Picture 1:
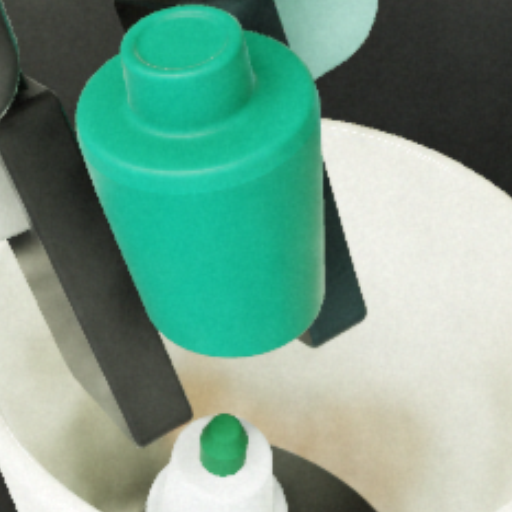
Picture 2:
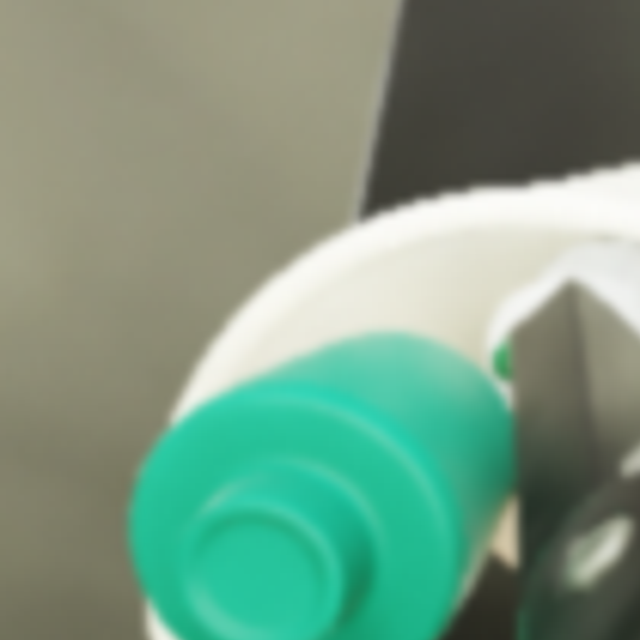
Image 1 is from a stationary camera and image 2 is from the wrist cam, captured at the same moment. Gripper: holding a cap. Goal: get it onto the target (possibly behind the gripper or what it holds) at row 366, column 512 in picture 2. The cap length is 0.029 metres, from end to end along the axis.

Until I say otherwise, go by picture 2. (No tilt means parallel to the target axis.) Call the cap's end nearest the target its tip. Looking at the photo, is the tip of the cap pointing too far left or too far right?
It's pointing too far left.
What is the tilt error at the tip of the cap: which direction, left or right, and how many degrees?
Left, 7°
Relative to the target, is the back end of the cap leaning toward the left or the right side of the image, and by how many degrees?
Toward the right side, 7 degrees
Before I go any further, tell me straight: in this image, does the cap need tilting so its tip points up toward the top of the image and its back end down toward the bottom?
Yes
